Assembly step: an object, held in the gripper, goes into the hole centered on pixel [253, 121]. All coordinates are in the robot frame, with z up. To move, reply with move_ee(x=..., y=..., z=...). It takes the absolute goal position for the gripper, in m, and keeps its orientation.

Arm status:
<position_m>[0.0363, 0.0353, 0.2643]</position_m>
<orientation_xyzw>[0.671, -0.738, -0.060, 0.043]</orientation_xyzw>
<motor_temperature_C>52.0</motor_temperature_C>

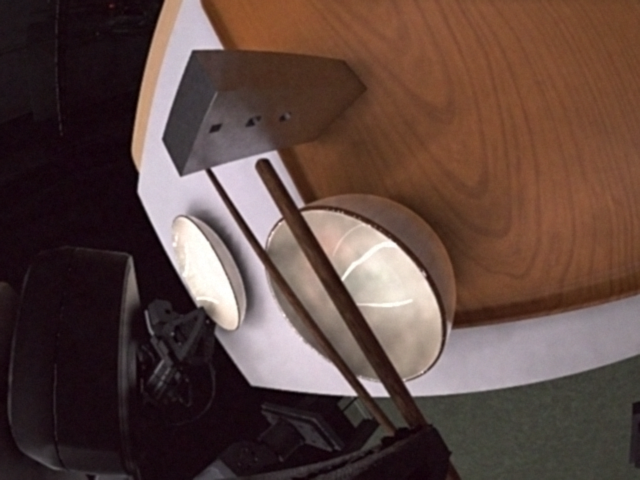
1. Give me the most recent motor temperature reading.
52.0 C
